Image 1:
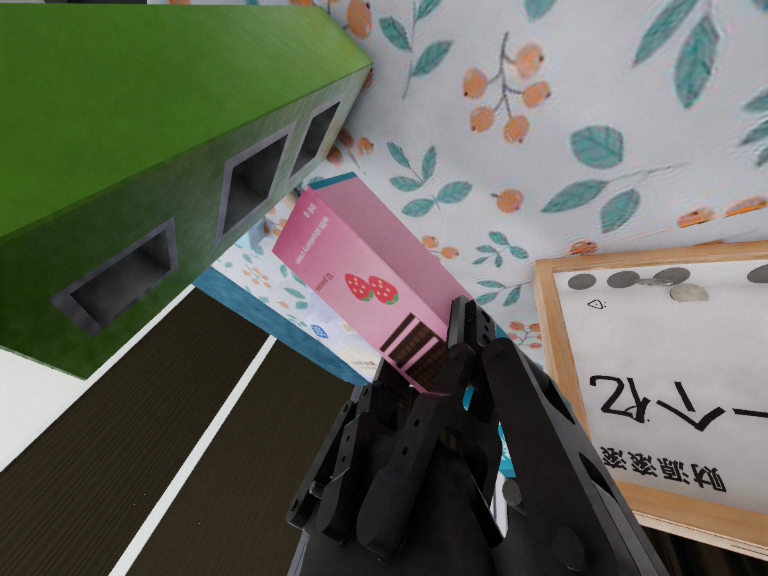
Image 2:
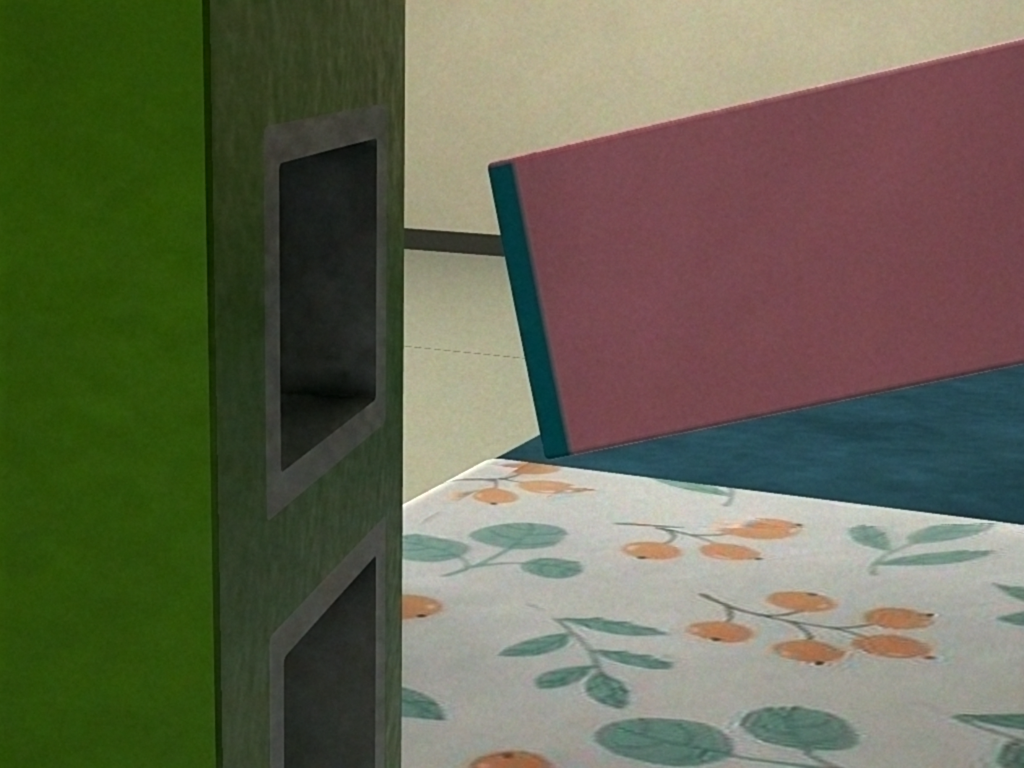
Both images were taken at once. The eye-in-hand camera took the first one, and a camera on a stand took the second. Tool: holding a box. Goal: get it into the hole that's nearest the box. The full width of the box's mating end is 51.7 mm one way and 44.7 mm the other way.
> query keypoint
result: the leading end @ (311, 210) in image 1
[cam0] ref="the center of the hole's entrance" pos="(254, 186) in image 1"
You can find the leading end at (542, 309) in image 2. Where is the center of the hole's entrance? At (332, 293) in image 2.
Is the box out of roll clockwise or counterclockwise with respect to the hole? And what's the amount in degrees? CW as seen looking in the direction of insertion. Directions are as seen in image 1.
Clockwise, 8 degrees

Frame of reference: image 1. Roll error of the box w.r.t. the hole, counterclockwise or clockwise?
Clockwise

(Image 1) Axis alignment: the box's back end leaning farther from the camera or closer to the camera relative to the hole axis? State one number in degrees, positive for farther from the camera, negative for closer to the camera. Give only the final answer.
-12

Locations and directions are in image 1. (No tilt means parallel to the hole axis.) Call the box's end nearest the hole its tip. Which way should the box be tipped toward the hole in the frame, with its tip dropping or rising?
dropping

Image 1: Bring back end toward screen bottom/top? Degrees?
Toward screen top, 9°

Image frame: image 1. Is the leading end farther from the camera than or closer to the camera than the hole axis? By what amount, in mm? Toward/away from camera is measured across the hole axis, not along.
Closer, 5.0 mm

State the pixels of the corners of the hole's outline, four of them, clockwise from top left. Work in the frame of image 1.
(232, 167), (288, 133), (267, 197), (222, 236)

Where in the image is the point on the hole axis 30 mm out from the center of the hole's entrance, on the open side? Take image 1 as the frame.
(301, 220)

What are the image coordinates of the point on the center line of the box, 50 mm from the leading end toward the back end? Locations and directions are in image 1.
(372, 271)

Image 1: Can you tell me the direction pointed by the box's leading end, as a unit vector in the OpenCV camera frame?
[-0.70, -0.70, -0.11]

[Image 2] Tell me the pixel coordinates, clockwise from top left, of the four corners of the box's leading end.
(480, 161), (540, 182), (593, 432), (543, 461)

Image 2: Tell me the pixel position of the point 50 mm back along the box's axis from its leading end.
(853, 242)

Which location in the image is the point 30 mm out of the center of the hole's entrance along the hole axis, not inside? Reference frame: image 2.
(519, 302)

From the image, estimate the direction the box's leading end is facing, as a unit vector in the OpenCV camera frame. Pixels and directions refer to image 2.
[-0.96, 0.20, 0.19]

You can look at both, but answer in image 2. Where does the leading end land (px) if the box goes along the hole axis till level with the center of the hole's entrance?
(349, 300)

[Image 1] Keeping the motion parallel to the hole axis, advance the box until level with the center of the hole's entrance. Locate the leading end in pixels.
(260, 171)
